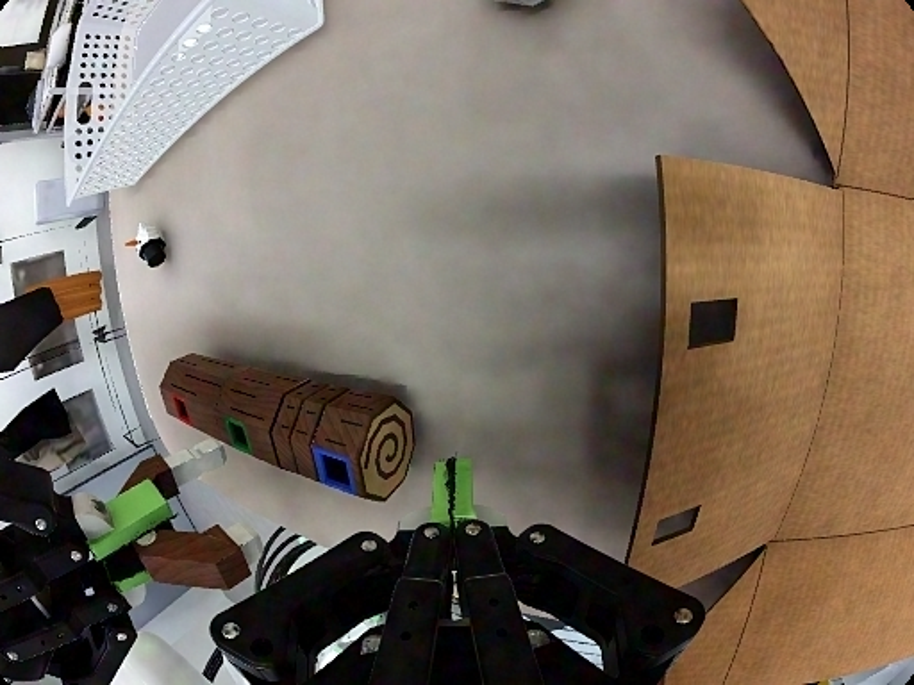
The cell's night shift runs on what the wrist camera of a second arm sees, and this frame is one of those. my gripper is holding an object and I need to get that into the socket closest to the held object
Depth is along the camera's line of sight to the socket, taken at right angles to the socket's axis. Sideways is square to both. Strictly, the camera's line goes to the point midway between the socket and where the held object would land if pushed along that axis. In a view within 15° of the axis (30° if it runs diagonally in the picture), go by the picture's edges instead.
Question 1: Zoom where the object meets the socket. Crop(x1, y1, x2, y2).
crop(130, 390, 310, 570)
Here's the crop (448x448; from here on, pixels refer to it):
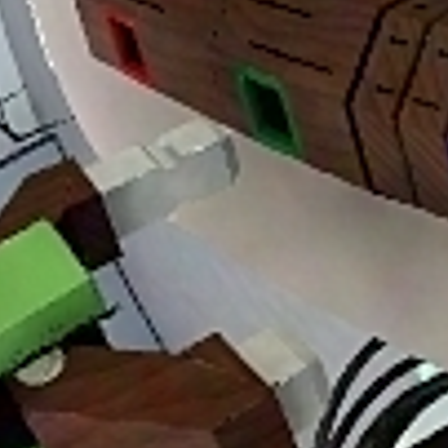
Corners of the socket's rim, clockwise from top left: (242, 77), (277, 91), (294, 148), (258, 131)
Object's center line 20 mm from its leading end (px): (152, 180)
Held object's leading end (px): (227, 145)
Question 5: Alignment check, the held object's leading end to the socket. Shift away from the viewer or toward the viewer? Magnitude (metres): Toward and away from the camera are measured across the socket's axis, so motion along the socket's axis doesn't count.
Hard to tell from this view: somewhere between 0.0080 m toward and 0.0030 m away. A closer look or another angle would help.
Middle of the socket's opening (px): (267, 112)
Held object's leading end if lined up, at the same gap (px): (232, 133)
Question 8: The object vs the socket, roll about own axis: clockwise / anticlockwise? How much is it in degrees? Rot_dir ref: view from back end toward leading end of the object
Hard to tell from this view: probably between 35.0° clockwise and 3.0° anticlockwise. I'd look again from closer, or from another side.
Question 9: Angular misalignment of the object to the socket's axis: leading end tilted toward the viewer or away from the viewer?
Toward
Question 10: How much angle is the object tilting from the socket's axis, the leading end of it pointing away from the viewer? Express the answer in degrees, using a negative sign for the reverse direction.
-5.8
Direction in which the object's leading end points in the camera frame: [0.52, -0.24, 0.82]
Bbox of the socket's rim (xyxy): [242, 77, 294, 148]
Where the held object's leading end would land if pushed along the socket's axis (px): (262, 125)
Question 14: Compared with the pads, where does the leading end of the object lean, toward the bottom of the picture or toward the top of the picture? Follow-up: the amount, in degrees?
0.6° down
